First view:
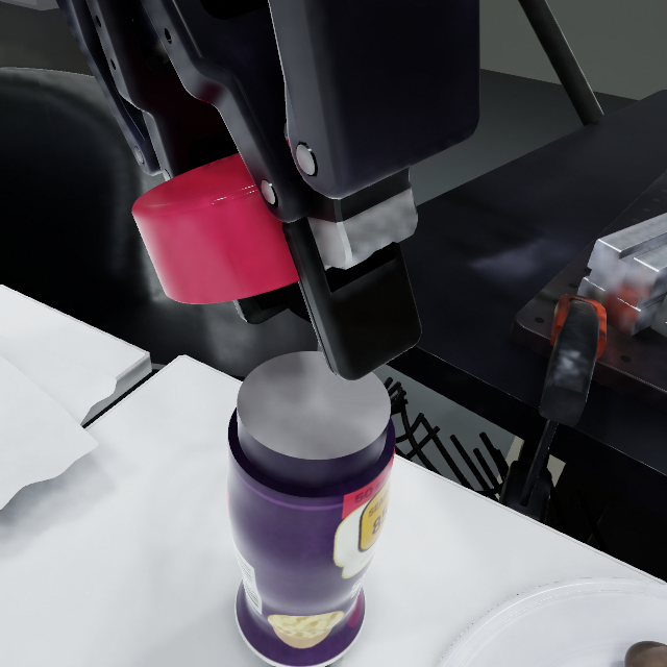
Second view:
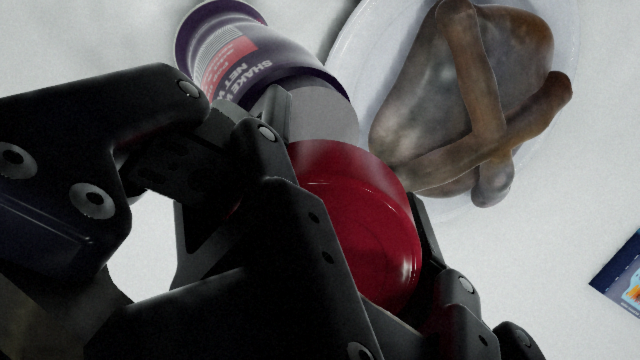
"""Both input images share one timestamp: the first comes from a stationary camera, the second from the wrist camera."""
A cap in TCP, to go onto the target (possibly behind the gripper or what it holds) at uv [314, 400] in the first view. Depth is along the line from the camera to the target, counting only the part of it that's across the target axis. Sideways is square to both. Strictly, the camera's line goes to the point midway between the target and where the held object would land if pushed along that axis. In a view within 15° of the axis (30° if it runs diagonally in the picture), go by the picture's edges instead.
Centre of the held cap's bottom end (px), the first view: [268, 253]
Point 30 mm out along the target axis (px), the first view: [320, 311]
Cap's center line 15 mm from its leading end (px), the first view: [247, 192]
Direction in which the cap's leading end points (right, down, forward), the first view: [0.27, 0.86, 0.43]
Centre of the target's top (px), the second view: [304, 144]
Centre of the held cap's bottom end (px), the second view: [317, 224]
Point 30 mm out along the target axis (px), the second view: [341, 189]
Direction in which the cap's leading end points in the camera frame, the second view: [-0.02, -0.46, 0.89]
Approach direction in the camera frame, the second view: [-0.39, -0.49, 0.78]
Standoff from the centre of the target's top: 43.1 mm
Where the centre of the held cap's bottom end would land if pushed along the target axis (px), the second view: [267, 152]
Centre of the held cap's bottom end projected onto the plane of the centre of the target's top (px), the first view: [268, 388]
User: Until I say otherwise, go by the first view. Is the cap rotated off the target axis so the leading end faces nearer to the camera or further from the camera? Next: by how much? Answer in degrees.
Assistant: 12 degrees nearer
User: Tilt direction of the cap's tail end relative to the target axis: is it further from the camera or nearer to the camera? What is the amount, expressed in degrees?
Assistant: 12 degrees further
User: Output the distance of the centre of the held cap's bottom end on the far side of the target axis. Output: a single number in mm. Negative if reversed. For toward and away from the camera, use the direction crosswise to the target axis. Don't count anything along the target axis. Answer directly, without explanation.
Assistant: 3.9
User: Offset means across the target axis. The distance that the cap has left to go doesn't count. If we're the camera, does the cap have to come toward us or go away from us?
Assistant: toward us
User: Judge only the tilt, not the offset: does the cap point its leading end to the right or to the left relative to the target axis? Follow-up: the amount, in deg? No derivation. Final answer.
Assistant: 19 degrees right
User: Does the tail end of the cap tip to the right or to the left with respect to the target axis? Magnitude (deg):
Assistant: 19 degrees left
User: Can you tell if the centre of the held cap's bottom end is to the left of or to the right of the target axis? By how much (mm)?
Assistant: 12.8 mm left
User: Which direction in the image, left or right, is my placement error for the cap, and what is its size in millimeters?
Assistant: Left, 12.8 mm
